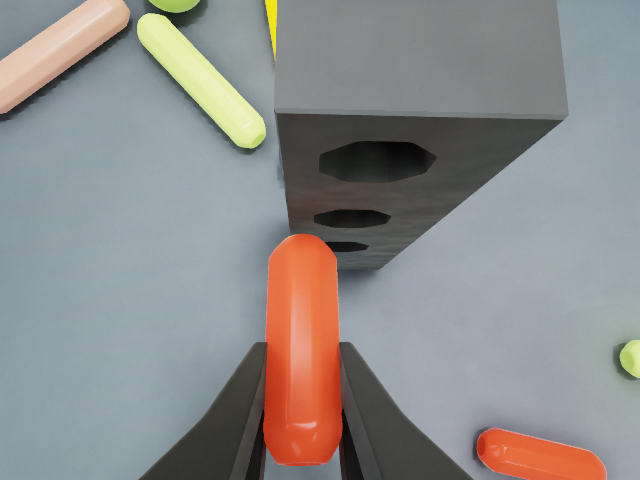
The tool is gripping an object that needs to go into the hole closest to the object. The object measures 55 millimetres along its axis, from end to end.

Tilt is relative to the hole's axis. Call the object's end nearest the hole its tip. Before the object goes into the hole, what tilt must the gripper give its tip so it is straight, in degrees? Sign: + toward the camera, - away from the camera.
+19°

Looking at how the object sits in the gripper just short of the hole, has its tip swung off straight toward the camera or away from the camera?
Its tip has swung 19° away from the camera.

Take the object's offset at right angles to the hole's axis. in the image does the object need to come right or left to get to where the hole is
right

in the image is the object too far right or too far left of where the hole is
too far left

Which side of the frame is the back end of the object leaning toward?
Right

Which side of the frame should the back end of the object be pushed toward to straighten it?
Left
